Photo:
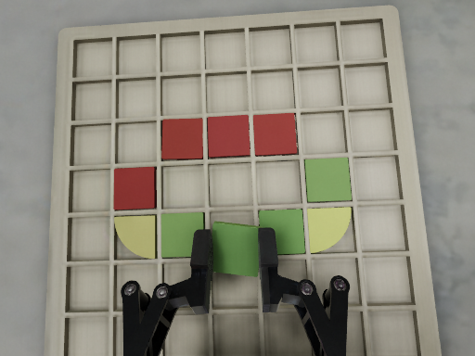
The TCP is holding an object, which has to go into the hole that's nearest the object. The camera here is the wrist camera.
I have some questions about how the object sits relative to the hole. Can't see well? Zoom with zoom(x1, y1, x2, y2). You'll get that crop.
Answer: zoom(180, 160, 310, 290)
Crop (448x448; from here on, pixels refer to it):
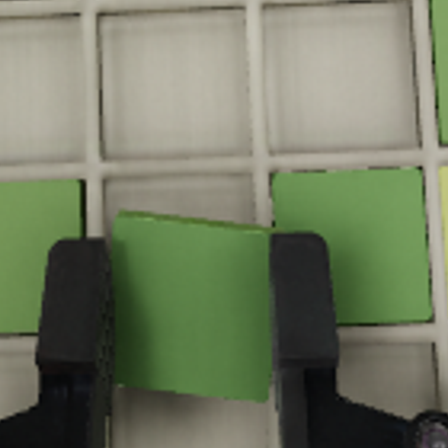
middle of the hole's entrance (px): (180, 253)
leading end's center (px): (192, 301)
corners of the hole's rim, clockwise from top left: (100, 177), (254, 171), (261, 330), (105, 335)
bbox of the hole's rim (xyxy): [100, 171, 261, 335]
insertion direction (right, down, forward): [0.05, 0.11, 0.99]
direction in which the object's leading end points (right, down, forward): [0.03, -0.09, 1.00]

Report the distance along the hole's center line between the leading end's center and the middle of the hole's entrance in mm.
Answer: Can't tell exactly when looking along the axis: probably 9 to 25 mm. A side view would help.
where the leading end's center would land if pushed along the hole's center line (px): (198, 284)

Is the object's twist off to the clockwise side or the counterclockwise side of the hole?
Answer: clockwise

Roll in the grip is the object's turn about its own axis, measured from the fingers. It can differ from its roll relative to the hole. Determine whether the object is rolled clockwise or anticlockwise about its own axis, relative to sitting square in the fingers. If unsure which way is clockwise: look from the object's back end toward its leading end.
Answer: clockwise

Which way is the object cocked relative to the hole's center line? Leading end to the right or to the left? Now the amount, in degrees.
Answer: Unclear from this view: somewhere between 27° left and 8° right. A closer look or another angle would help.

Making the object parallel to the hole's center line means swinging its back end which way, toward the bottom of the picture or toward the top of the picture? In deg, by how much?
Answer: Can't tell exactly from this view: probably between 23° up and 11° down. A closer look or another angle would help.

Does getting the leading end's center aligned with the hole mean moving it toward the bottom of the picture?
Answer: no

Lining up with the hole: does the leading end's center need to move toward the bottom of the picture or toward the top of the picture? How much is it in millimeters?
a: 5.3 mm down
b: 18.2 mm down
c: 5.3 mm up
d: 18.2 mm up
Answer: c

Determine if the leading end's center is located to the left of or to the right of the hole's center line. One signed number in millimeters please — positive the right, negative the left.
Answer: 3.1
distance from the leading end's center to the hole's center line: 6.1 mm
